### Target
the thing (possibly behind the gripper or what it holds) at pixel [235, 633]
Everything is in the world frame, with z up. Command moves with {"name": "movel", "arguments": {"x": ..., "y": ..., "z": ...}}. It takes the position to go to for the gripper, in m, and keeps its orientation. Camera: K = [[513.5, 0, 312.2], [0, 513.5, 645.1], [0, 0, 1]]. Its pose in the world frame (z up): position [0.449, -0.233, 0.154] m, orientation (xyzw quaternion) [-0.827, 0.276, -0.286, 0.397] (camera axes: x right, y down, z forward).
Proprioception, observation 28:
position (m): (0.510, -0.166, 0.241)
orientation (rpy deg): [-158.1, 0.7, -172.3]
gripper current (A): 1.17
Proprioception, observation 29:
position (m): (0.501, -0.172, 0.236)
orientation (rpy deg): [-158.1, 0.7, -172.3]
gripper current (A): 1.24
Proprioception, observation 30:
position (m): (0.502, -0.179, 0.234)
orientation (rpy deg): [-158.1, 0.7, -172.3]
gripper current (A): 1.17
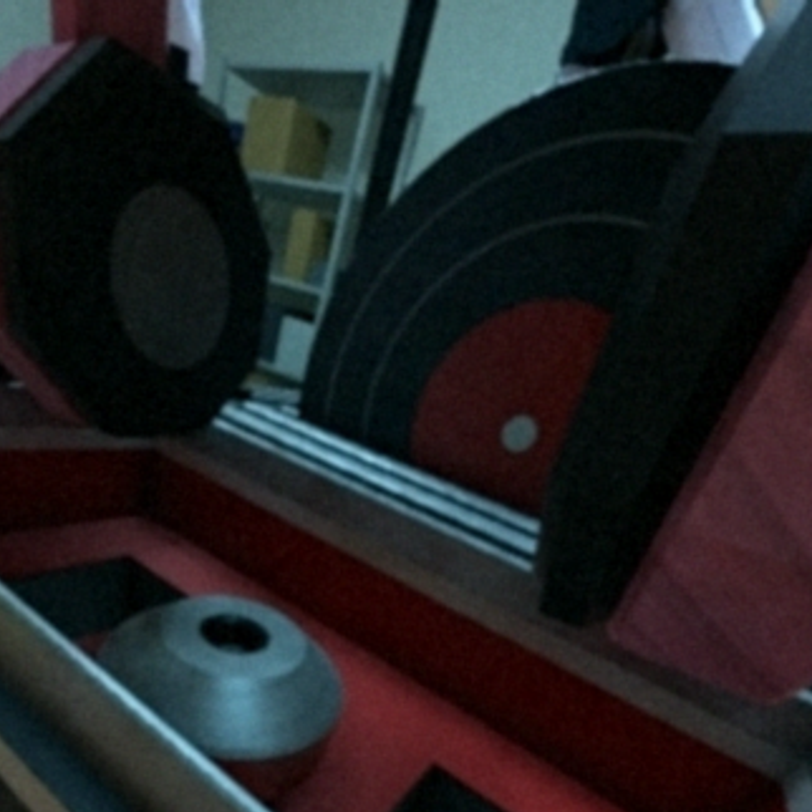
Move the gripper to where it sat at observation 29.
{"name": "movel", "arguments": {"x": 0.501, "y": -0.172, "z": 0.236}}
